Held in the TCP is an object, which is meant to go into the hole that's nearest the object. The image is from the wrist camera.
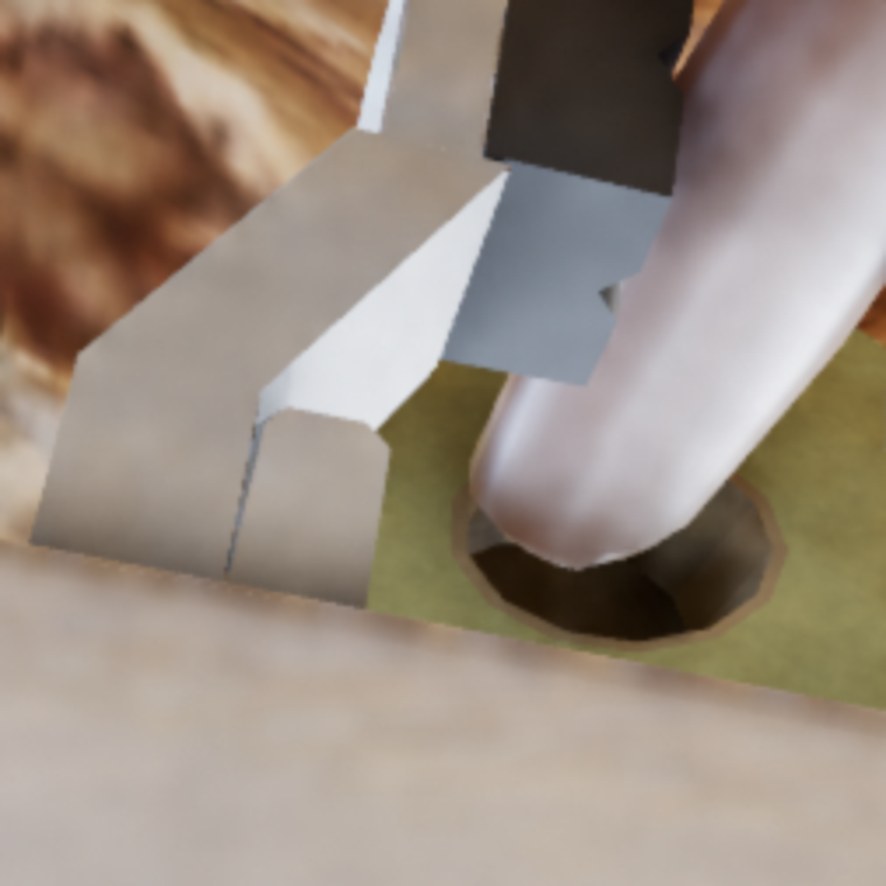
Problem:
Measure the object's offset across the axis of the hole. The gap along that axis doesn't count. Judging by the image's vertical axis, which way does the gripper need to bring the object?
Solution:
Down

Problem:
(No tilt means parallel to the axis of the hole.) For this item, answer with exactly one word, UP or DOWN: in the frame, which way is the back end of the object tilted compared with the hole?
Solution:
DOWN

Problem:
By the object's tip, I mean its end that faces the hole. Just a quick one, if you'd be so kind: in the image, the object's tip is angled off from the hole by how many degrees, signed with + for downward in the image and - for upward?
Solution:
-1.9°

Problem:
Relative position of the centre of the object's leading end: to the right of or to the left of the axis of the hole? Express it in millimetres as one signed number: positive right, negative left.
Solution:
-4.7

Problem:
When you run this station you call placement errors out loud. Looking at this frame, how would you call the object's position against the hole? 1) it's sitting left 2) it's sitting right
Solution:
1
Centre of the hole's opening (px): (623,538)
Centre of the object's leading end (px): (575,501)
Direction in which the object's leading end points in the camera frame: [-0.32, 0.36, 0.87]
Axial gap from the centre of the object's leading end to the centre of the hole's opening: 4.7 mm
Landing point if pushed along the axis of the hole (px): (561,523)
